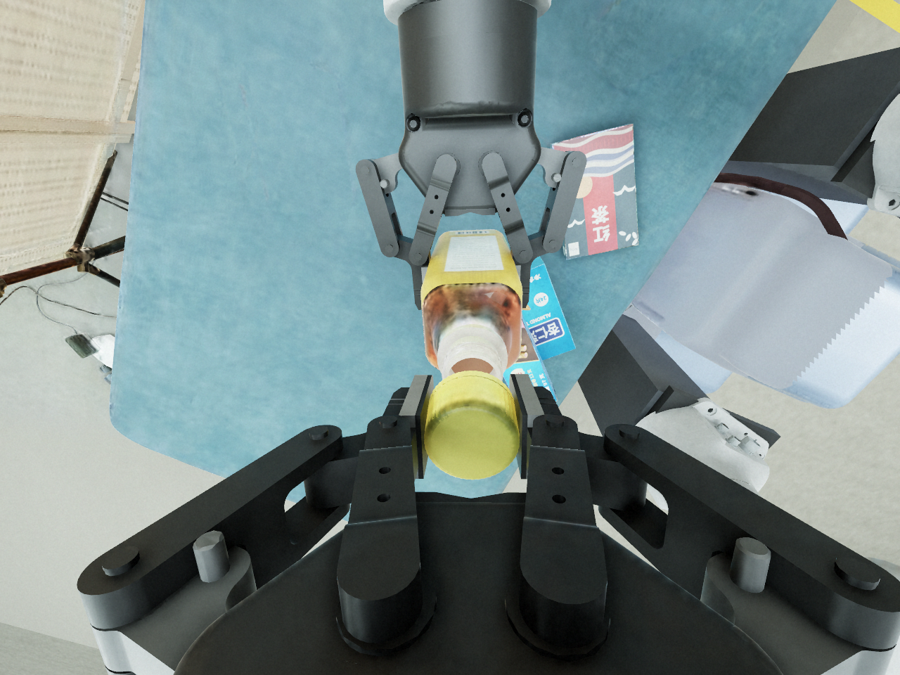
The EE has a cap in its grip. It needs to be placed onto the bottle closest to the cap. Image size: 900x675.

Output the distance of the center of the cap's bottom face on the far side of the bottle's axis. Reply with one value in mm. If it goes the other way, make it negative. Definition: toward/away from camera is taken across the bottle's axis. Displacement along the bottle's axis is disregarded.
-6.0

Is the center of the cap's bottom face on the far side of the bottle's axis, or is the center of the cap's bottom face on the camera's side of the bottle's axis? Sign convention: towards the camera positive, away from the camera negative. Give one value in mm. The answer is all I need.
6.0

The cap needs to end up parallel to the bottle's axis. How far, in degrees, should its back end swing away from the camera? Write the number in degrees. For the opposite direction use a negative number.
0

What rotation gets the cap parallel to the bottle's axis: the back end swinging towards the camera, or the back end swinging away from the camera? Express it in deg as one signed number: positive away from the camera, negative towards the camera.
0

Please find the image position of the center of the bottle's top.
(472, 380)

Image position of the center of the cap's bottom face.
(471, 406)

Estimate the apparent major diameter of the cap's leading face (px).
86 px

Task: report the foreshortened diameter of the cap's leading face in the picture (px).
71 px

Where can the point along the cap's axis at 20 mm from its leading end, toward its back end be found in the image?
(471, 443)

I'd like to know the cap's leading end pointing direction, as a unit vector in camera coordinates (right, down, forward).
[0.04, -0.42, 0.90]

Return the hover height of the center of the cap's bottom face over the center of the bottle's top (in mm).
28.8 mm

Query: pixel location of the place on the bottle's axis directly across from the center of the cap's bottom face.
(472, 420)

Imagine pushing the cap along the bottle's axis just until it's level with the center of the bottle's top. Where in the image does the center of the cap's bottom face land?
(471, 367)
